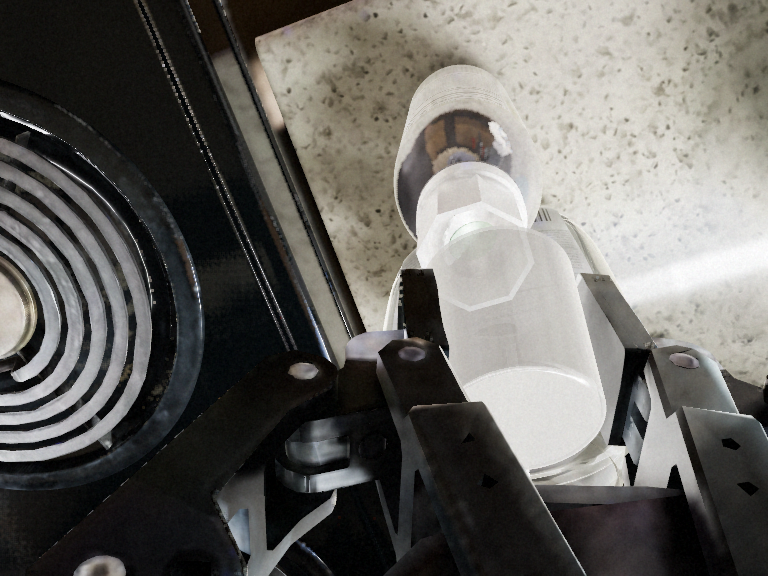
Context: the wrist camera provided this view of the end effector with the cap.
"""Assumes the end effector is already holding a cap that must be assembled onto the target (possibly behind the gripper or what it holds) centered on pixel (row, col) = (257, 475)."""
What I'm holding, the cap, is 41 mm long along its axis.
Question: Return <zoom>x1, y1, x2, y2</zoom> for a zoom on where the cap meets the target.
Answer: <zoom>340, 160, 670, 490</zoom>
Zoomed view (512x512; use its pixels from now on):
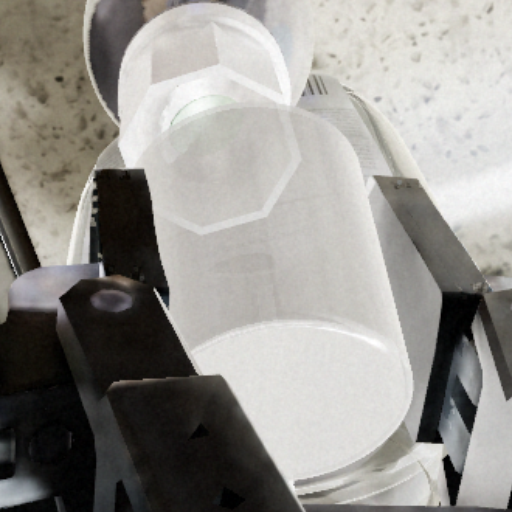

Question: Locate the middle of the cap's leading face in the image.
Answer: (243, 195)

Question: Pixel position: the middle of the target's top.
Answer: (209, 151)

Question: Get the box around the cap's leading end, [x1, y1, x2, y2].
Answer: [126, 101, 361, 277]

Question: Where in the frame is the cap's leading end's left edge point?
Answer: (127, 213)

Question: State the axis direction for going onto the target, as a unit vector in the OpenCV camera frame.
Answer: [0.07, -0.38, 0.92]

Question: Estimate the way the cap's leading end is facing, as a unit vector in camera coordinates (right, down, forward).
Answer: [-0.01, -0.66, 0.75]

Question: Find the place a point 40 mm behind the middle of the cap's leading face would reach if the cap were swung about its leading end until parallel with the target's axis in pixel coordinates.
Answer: (265, 321)

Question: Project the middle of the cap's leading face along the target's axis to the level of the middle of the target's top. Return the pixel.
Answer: (236, 159)

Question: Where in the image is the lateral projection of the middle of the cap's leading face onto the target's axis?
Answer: (213, 187)

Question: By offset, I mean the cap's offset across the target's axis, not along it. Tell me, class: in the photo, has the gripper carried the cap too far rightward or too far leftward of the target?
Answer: It has carried it too far rightward.

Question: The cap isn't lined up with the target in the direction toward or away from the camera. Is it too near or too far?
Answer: Too far

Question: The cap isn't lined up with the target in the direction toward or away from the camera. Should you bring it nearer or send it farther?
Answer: Nearer

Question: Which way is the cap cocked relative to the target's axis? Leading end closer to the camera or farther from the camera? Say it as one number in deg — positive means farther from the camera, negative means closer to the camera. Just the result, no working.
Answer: -19.3

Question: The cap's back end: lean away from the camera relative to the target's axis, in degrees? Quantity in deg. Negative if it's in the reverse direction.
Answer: +19.3
